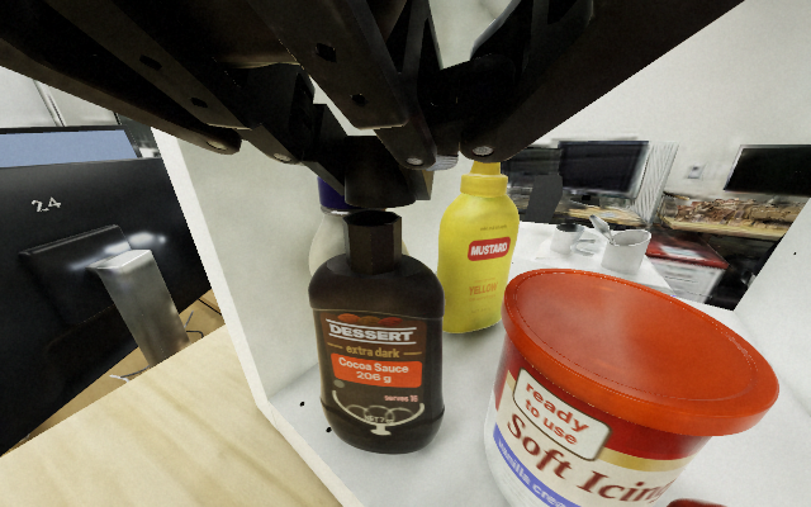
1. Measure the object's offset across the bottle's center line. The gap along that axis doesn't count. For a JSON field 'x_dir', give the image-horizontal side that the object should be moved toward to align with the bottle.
left

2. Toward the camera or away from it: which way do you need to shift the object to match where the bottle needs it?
Toward
